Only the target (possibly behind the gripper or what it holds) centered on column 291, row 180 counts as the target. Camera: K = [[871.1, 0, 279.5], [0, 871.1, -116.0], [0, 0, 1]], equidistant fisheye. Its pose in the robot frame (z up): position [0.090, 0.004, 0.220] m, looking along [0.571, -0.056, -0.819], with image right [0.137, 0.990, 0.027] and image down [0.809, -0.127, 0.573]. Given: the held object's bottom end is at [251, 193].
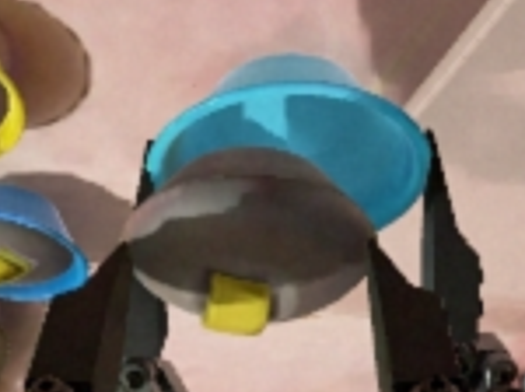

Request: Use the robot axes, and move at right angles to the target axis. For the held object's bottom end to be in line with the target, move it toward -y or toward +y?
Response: +y
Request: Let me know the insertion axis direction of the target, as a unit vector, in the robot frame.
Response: [0.00, 0.00, -1.00]
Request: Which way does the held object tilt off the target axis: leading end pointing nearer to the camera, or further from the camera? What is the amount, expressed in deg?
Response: Further, 1°
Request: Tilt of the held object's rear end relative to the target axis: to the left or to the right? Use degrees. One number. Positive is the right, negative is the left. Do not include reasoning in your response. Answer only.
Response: -1
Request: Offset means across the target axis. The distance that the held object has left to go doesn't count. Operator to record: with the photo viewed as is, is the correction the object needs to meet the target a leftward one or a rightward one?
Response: Rightward
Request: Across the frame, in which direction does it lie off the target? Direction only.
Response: left
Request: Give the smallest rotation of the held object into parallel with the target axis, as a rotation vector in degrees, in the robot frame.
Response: [-1, 1, 0]
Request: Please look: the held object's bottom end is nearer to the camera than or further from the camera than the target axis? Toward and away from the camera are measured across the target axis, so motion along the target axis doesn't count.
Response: Nearer
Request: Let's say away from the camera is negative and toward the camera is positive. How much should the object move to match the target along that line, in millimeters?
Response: -4.8 mm
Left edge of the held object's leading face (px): [169, 192]
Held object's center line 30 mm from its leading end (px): [250, 293]
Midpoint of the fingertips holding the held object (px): [251, 244]
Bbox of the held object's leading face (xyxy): [170, 141, 332, 237]
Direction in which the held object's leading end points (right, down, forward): [-0.01, -0.55, 0.83]
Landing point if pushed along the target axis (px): [251, 170]
